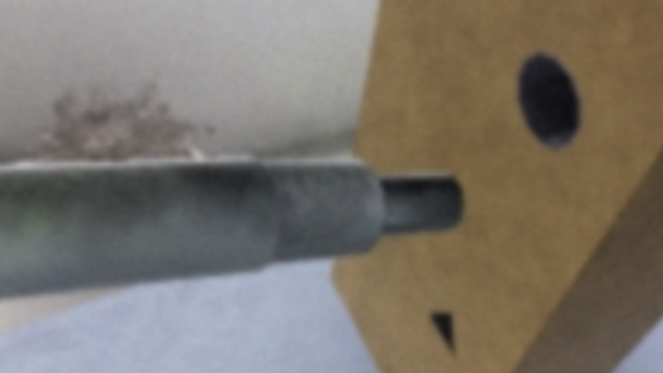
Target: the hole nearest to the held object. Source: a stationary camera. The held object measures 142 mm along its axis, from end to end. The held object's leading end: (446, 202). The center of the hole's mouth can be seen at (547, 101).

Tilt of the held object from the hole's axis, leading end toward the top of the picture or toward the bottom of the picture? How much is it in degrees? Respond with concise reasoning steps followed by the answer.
Leading end at (446, 202)
30 mm back along its center line: (142, 220)
If it were straight, that would be at (147, 305)
The difference has a component of 82.5 px toward the top of the picture
At about 12.19 px/mm, that's 82.5 / 12.19 = 6.8 mm
Its back end leans asin(6.8 / 30) = 13° that way, so its leading end points toward the bottom of the picture
Answer: Down, 13°

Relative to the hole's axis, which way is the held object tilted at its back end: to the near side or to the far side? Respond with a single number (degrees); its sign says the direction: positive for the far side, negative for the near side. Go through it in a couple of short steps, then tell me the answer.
If it were straight, the held object would be seen about 64° from end-on
It's seen about 53° from end-on
Its back end leans 64 - 53 = 11° to the near side, so its leading end points to the far side
Answer: -11

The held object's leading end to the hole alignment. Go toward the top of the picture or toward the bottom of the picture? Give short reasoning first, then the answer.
Leading end at (446, 202), hole at (547, 101)
Gap along the axis ≈ 14.7 mm
Pushed straight in, it lands at (557, 163)
Its miss has a component of 61.8 px toward the bottom of the picture
Scale that way ≈ 9.01 px/mm
Offset = 61.8 / 9.01 = 6.9 mm
Answer: Up

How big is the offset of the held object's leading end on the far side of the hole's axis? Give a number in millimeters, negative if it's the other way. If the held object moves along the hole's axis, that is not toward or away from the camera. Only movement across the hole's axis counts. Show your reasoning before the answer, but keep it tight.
Leading end at (446, 202), hole at (547, 101)
Gap along the axis ≈ 14.7 mm
Pushed straight in, it lands at (557, 163)
Its miss has a component of 9.5 px to the far side
Scale that way ≈ 5.34 px/mm
Offset = 9.5 / 5.34 = 1.8 mm
Answer: 1.8
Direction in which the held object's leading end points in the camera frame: [0.80, -0.03, 0.60]
